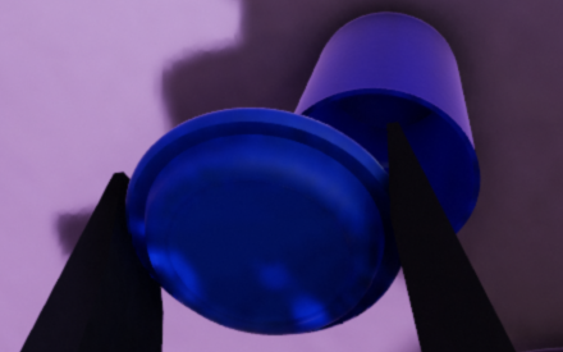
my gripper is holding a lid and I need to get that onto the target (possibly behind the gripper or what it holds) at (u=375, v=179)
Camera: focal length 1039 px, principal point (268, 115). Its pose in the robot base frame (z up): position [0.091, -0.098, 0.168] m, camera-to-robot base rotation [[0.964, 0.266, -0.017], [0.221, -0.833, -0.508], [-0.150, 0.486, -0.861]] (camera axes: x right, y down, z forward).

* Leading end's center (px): (266, 221)
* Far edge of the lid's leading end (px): (251, 320)
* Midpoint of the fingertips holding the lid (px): (266, 170)
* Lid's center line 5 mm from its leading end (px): (260, 245)
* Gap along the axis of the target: 17 mm
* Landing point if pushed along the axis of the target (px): (283, 154)
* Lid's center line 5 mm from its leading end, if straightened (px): (260, 243)
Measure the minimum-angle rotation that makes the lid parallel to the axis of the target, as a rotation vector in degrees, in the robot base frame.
[-4, -1, 0]
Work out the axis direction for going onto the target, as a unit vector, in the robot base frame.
[0.00, 0.00, -1.00]
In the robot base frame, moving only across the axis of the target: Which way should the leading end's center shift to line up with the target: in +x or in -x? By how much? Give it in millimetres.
+x, 14 mm
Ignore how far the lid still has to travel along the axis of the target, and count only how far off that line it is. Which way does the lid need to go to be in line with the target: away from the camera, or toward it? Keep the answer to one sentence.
It needs to go away from the camera.
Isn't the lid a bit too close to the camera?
Yes
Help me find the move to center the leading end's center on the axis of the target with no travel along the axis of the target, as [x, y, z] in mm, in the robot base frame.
[14.2, 0.1, 0.0]
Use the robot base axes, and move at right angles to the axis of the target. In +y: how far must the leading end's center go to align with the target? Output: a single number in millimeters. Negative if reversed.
0
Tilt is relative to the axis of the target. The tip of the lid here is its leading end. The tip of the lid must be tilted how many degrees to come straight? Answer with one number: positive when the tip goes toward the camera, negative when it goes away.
-4°
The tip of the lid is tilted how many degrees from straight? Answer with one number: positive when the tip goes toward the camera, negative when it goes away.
+4°
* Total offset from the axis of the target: 14 mm
